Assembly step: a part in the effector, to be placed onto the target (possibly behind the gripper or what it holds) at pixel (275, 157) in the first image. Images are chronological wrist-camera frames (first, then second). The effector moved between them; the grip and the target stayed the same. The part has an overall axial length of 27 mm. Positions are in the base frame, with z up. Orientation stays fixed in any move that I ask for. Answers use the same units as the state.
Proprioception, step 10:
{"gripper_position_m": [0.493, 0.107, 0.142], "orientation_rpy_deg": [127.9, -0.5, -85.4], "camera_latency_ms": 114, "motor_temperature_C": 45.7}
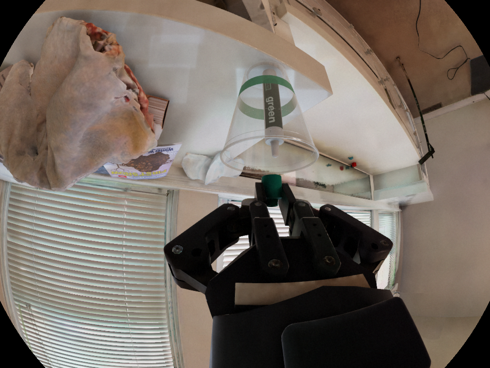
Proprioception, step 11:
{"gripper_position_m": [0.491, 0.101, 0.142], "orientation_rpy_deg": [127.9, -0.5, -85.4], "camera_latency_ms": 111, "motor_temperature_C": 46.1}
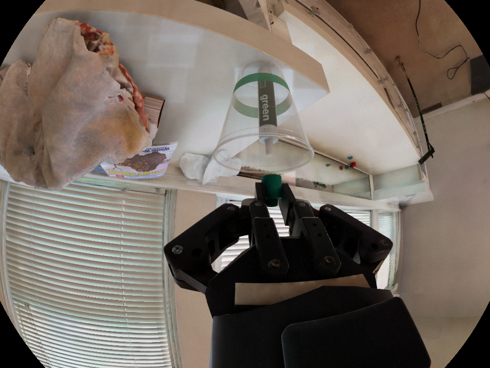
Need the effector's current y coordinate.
0.101 m

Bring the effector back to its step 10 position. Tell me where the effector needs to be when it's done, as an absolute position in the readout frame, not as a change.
[0.493, 0.107, 0.142]
